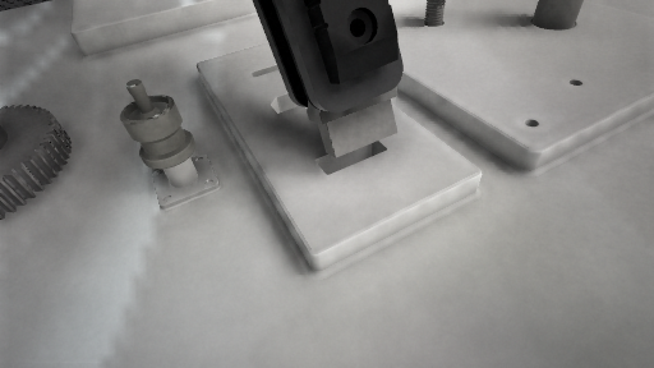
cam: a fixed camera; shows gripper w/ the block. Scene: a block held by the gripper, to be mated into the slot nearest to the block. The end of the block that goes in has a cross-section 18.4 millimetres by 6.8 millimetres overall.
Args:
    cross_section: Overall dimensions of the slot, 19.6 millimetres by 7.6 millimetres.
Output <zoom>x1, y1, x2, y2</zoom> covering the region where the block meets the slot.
<zoom>290, 80, 440, 230</zoom>
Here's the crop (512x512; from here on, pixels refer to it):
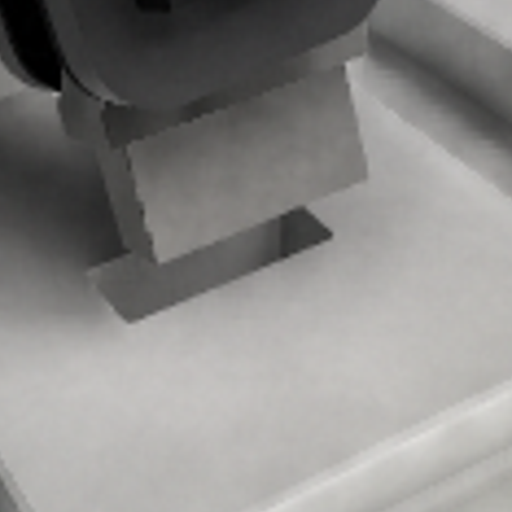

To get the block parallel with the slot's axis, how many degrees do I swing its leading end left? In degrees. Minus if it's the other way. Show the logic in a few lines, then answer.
Leading end at (246, 213)
10 mm back along its center line: (213, 88)
If it were straight, that would be at (244, 102)
The difference has a component of 29.4 px left
At about 13.81 px/mm, that's 29.4 / 13.81 = 2.1 mm
Its upper end leans asin(2.1 / 10) = 12° that way, so its leading end points right
Answer: 12

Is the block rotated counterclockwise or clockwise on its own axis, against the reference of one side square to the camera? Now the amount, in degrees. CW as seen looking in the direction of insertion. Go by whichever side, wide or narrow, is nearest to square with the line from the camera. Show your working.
Across its leading end, its midline runs from (140, 256) to (346, 173)
Square to the camera, that would run from (131, 244) to (363, 182)
So it's rolled about 24° counterclockwise
Answer: 24° counterclockwise

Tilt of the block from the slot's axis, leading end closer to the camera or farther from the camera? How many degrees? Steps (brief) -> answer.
If it were straight, the block would be seen about 52° from end-on
It's seen about 74° from end-on
Its upper end leans 74 - 52 = 22° farther from the camera, so its leading end points closer to the camera
Answer: 22° closer

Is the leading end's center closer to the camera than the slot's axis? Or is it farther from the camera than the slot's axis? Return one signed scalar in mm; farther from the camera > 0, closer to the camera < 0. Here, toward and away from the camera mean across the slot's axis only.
-2.6
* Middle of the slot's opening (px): (210, 253)
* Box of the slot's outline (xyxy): [84, 189, 335, 323]
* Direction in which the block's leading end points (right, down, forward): [0.28, 0.89, 0.36]
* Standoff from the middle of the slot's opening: 5.9 mm
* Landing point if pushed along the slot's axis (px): (247, 272)
